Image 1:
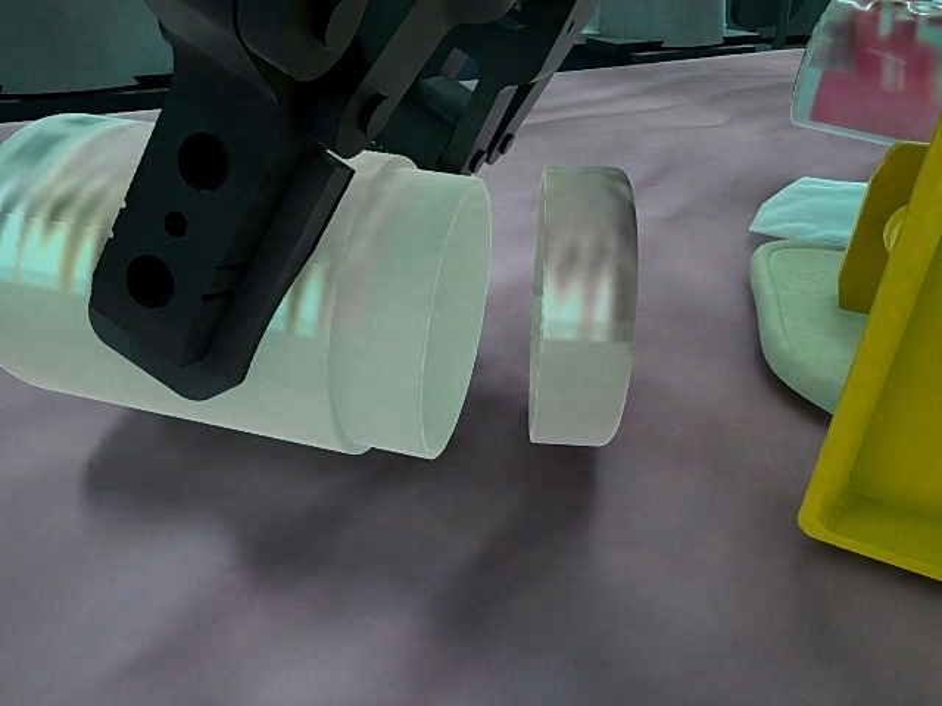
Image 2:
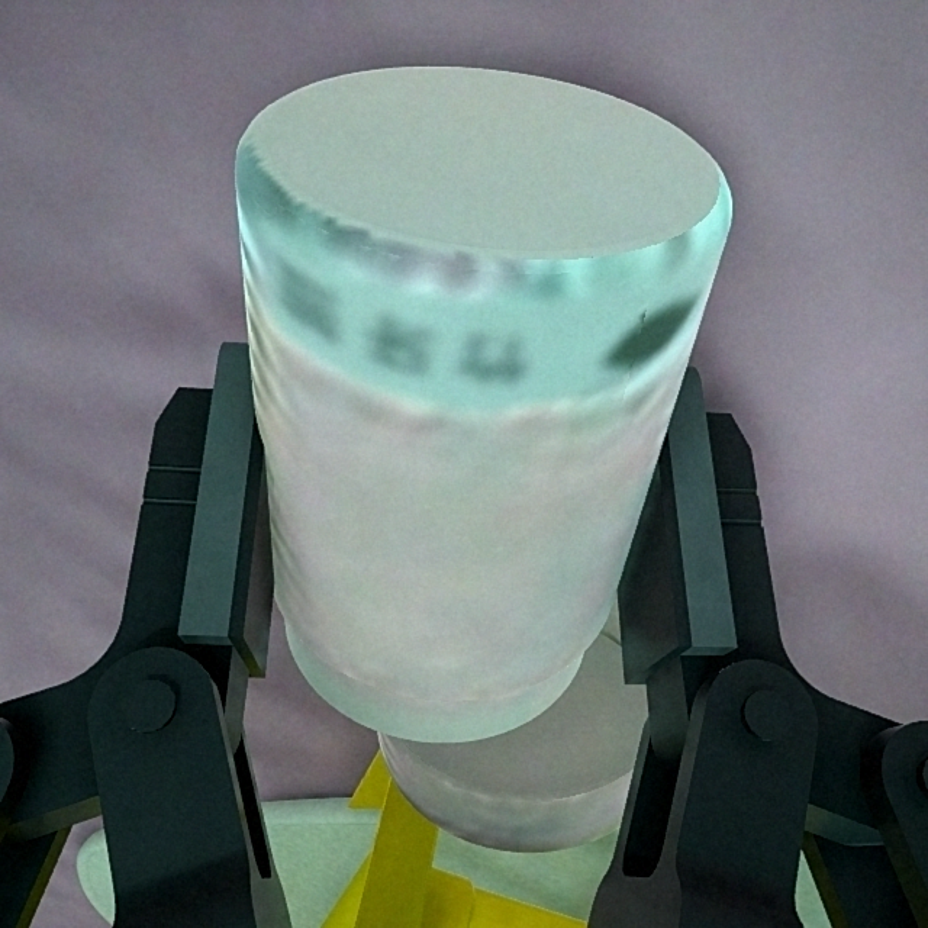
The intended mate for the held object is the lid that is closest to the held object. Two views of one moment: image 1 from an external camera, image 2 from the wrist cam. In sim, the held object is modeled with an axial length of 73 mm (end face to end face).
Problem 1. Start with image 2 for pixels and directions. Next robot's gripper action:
Tilt the held object's back end 8° left and 6° to the far side, pivoting on its leading end. Shift the held object 1.3 cm right and 0.1 cm to the near side. Then push it straight in.
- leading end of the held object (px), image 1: [460, 321]
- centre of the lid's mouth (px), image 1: [536, 306]
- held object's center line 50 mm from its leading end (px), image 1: [189, 274]
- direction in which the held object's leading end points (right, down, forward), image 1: [0.97, 0.18, -0.16]
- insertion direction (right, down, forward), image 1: [1.00, 0.05, -0.06]
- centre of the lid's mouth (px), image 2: [524, 664]
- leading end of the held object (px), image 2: [437, 608]
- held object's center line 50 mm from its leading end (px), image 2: [467, 336]
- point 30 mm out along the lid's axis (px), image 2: [523, 522]
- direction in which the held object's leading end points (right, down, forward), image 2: [-0.09, 0.75, 0.66]
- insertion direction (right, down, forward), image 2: [0.04, 0.81, 0.59]
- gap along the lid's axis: 1.3 cm
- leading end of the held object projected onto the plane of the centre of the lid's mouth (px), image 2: [442, 664]
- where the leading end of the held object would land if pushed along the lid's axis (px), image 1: [538, 324]
